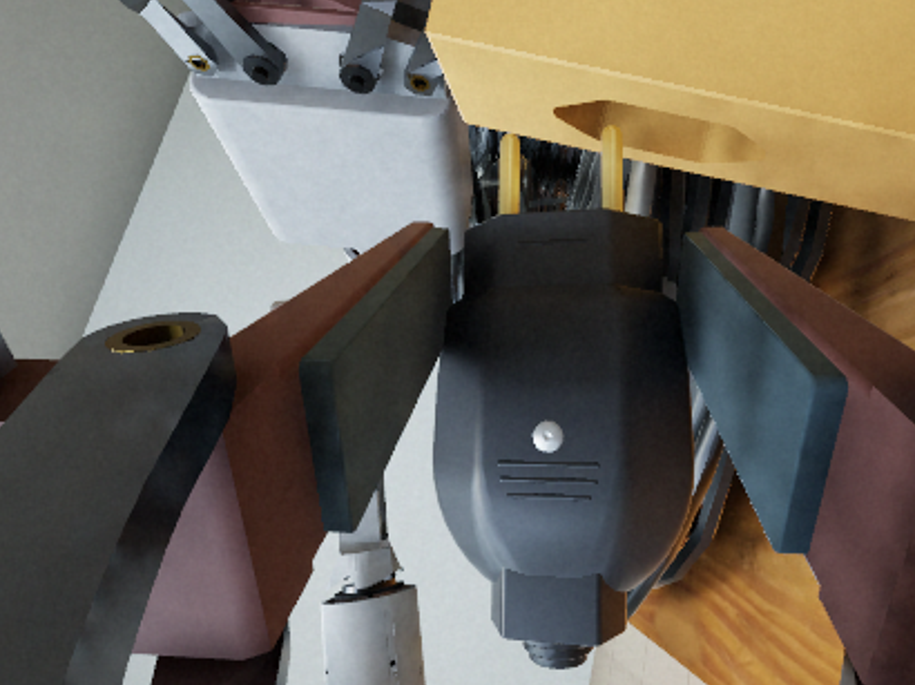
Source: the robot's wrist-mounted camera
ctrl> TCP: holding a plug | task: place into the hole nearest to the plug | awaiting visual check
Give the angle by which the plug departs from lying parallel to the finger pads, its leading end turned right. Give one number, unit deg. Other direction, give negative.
-1.3

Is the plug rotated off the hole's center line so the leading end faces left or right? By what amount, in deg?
left, 12.9°

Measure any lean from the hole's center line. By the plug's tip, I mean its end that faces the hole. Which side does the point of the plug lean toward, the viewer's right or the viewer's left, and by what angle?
The viewer's left, 12.9°

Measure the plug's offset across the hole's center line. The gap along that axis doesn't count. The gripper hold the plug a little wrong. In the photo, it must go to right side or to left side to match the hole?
Right side

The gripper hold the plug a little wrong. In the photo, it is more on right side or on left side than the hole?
Left side

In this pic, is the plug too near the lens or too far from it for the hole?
Too near

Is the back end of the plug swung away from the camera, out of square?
No

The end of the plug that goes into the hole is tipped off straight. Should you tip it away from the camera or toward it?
toward
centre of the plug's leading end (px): x=560, y=131
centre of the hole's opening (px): x=658, y=134
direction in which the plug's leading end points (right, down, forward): [0.01, -0.99, 0.13]
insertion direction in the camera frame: [0.23, -0.97, -0.01]
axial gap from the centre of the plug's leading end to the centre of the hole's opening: 4.6 mm
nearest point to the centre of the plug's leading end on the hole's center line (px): x=653, y=157
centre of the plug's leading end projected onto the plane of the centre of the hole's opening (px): x=565, y=107
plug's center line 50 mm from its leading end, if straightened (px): x=498, y=393
